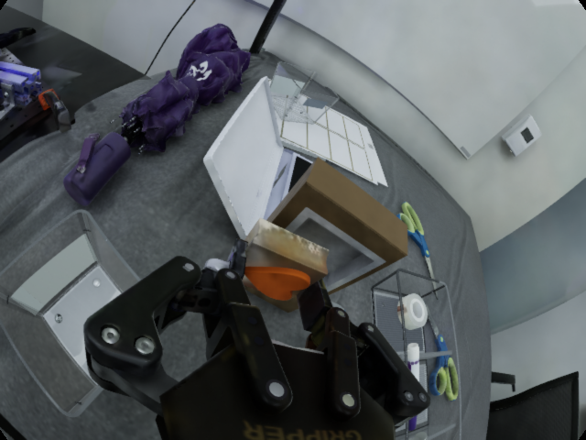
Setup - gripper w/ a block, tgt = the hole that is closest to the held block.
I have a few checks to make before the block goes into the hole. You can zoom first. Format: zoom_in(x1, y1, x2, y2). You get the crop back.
zoom_in(100, 90, 410, 400)
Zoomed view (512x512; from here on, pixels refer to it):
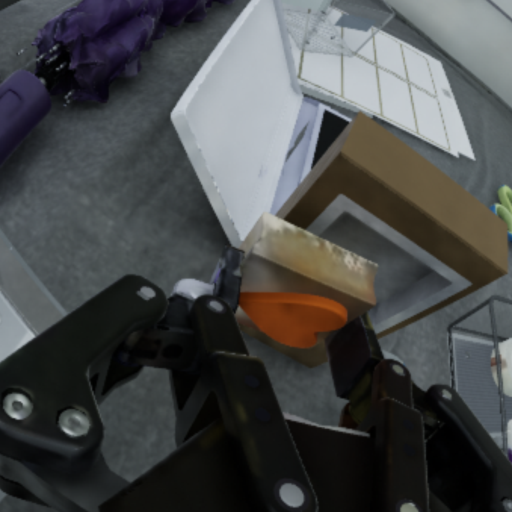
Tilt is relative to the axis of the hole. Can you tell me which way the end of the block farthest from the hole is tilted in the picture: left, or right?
Right
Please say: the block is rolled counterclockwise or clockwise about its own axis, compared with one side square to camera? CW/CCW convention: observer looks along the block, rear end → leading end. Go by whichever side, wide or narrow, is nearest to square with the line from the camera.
Clockwise
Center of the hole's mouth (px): [361, 278]
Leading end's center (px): [293, 270]
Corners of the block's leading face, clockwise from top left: [264, 209], [379, 264], [315, 314], [219, 274]
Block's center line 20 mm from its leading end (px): [284, 313]
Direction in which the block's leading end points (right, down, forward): [0.13, -0.72, 0.68]
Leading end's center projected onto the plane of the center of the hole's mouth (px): [300, 255]
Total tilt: 10.1 degrees
